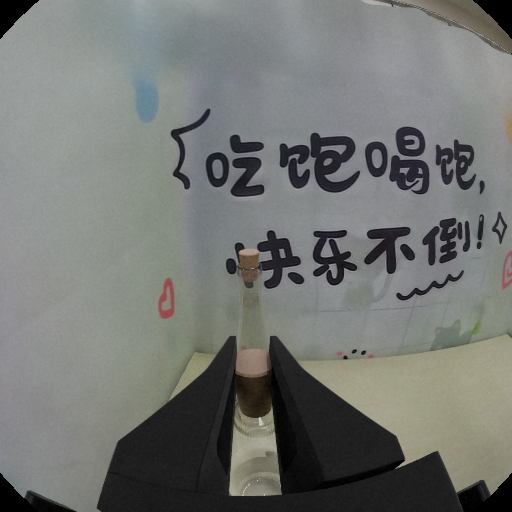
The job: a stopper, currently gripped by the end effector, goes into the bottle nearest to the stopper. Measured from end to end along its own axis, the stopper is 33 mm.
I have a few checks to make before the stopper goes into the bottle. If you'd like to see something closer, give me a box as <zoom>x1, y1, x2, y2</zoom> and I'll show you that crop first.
<zoom>200, 350, 330, 480</zoom>
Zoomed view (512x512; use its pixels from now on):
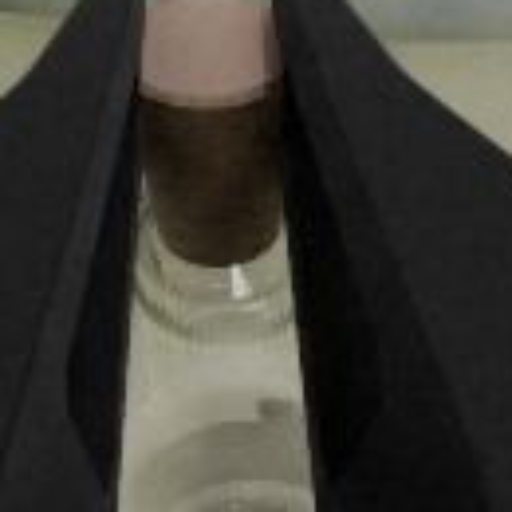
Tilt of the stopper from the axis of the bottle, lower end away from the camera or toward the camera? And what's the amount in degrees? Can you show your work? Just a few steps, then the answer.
Lower end at (219, 227)
30 mm back along its center line: (210, 64)
If it were straight, that would be at (208, 91)
The difference has a component of 29.0 px away from the camera
At about 6.03 px/mm, that's 29.0 / 6.03 = 4.8 mm
Its back end leans asin(4.8 / 30) = 9° that way, so its lower end points toward the camera
So: Toward, 9°
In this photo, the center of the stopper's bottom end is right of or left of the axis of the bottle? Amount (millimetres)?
Left, 0.7 mm
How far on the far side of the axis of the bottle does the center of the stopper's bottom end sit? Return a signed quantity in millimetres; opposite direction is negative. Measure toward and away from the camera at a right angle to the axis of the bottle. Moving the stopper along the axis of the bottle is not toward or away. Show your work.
Lower end at (219, 227), bottle at (223, 221)
Gap along the axis ≈ 5.9 mm
Pushed straight in, it lands at (221, 248)
Its miss has a component of 27.2 px toward the camera
Scale that way ≈ 5.49 px/mm
Offset = 27.2 / 5.49 = 5.0 mm
So: -5.0
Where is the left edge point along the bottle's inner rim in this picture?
(147, 225)
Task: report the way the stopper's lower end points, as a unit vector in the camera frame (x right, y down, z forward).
[0.03, 0.98, 0.18]
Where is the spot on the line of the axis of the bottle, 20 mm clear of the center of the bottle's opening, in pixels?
(217, 141)
